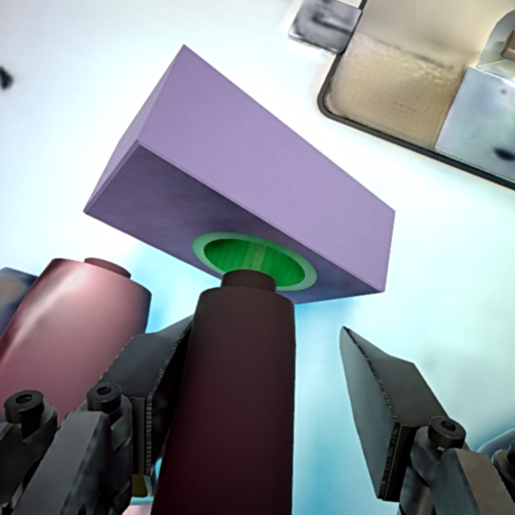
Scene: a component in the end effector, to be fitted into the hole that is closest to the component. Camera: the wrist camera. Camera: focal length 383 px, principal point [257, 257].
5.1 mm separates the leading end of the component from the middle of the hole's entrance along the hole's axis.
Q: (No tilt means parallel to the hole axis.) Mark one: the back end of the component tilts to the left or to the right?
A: right
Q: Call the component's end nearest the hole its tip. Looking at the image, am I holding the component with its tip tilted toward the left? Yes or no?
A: Yes
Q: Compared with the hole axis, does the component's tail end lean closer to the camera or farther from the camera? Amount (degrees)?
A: Closer, 1 degree
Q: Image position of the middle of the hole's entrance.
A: [253, 265]
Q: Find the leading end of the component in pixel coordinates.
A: [249, 278]
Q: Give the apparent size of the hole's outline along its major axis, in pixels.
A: 105 px
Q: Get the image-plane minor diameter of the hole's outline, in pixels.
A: 39 px
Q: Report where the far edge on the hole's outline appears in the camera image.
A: [248, 281]
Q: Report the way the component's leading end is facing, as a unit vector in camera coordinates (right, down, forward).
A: [0.10, -0.91, 0.41]
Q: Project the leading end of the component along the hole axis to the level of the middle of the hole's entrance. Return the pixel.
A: [253, 265]
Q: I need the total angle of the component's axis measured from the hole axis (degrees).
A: 9 degrees
